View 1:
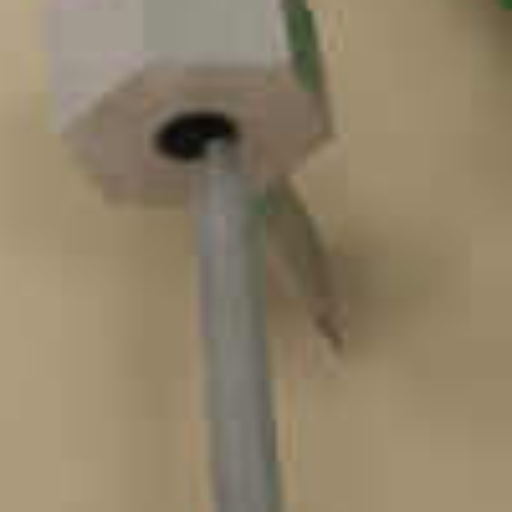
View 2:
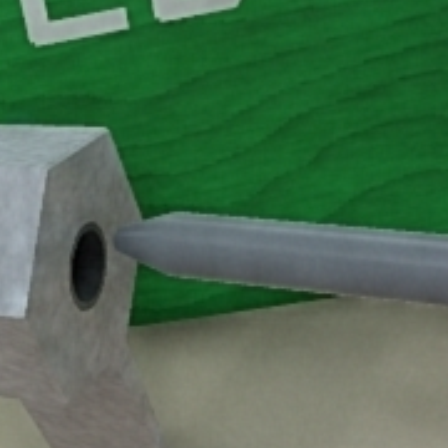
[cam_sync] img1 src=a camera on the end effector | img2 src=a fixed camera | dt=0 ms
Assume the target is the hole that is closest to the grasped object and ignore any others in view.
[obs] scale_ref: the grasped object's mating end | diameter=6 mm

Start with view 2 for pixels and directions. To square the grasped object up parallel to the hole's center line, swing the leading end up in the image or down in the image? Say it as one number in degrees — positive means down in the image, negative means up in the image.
2
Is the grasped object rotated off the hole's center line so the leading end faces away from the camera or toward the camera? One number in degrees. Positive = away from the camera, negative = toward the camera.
3
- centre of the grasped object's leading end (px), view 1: (218, 143)
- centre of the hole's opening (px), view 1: (197, 136)
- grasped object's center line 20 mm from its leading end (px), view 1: (233, 327)
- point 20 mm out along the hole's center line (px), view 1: (223, 317)
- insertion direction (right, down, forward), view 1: [-0.14, -0.77, 0.62]
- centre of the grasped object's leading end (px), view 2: (116, 238)
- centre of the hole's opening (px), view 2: (88, 266)
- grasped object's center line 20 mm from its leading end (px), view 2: (317, 258)
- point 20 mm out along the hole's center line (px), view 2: (288, 281)
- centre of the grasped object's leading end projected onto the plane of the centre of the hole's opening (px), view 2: (91, 237)
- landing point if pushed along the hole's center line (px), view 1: (215, 120)
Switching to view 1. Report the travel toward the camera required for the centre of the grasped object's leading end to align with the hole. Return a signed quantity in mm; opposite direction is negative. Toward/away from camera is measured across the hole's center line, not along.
-2
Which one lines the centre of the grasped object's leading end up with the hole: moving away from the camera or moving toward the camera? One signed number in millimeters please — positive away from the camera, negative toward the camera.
2
